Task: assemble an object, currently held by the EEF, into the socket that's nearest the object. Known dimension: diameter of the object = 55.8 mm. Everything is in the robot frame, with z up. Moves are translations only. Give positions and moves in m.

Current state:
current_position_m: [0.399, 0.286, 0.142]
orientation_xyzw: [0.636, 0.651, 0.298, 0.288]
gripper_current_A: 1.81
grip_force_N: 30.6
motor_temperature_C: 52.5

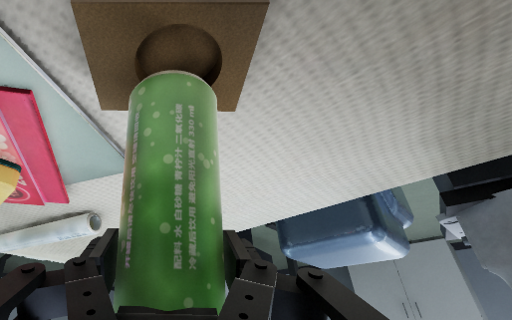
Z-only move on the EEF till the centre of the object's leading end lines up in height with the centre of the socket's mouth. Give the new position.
[0.399, 0.286, 0.124]

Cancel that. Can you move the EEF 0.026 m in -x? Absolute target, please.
[0.373, 0.286, 0.142]

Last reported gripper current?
1.81 A
